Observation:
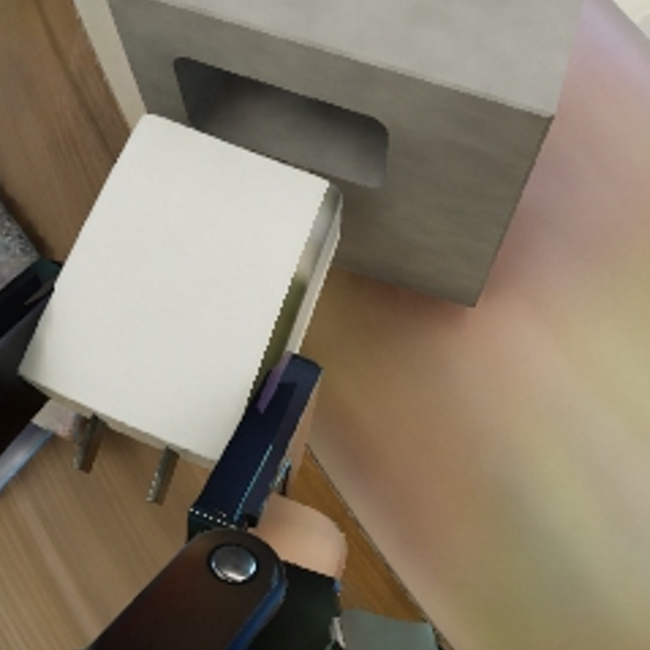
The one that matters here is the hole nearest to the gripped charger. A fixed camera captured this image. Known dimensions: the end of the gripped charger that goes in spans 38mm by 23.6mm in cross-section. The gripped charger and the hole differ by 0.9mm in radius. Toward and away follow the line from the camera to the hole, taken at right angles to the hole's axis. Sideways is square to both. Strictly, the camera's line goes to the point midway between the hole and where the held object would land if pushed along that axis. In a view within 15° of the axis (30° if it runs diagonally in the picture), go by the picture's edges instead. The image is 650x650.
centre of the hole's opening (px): (279, 125)
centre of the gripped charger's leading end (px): (242, 176)
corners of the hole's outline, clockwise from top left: (168, 51), (389, 120), (384, 192), (191, 130)
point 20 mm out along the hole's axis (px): (236, 224)
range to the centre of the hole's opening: 14.2 cm
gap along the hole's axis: 9.8 mm
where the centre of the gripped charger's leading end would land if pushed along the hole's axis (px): (263, 131)
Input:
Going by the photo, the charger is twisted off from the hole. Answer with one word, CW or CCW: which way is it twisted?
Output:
CW
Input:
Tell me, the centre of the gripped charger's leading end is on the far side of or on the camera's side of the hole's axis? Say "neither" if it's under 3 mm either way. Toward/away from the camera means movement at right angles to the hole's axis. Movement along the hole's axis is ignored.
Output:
far side
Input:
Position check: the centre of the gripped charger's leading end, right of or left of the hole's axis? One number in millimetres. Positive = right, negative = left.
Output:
-2.3
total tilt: 1 degree
